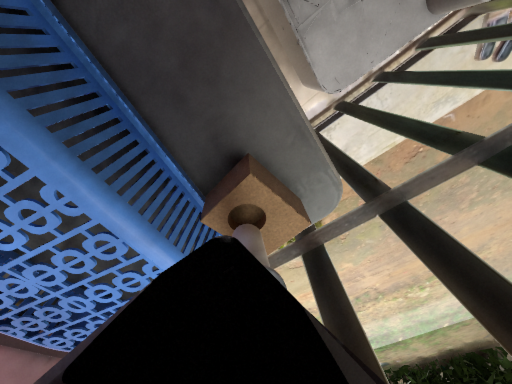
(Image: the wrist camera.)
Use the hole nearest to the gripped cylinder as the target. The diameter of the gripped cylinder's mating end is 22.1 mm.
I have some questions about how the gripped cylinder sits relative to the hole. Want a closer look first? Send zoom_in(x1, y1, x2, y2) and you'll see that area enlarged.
zoom_in(200, 180, 300, 280)
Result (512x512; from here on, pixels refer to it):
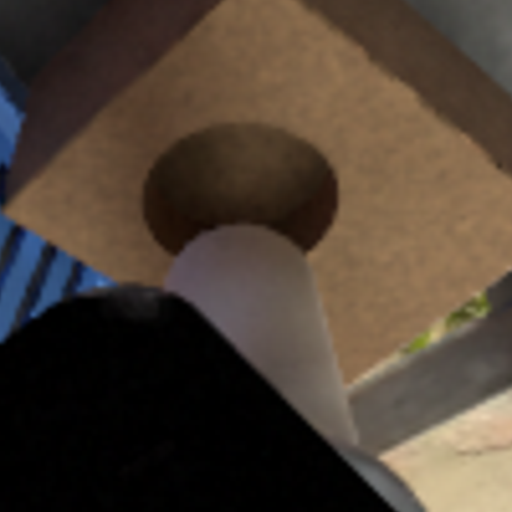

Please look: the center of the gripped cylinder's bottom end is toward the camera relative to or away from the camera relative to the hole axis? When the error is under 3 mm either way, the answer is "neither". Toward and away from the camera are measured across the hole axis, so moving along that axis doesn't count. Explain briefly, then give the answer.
Leading end at (240, 296), hole at (240, 202)
Gap along the axis ≈ 6.0 mm
Pushed straight in, it lands at (239, 267)
Its miss has a component of 64.1 px away from the camera
Scale that way ≈ 5.14 px/mm
Offset = 64.1 / 5.14 = 12.5 mm
Answer: away

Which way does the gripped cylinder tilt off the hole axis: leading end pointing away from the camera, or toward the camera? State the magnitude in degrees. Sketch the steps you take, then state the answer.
If it were straight, the gripped cylinder would be seen about 46° from end-on
It's seen about 22° from end-on
Its rear end leans 46 - 22 = 24° toward the camera, so its leading end points away from the camera
Answer: away, 24°

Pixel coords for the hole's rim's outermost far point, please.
(243, 274)

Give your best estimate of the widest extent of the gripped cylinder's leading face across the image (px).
153 px

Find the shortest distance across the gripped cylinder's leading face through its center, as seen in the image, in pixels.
145 px

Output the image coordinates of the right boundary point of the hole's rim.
(339, 197)

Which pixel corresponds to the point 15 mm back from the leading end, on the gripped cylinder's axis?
(242, 341)

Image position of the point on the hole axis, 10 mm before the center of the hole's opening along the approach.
(243, 251)

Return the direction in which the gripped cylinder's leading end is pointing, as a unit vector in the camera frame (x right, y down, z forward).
[-0.06, -0.14, 0.99]

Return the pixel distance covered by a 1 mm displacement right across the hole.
7.0

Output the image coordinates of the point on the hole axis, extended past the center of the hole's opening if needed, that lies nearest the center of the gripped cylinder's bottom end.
(242, 231)
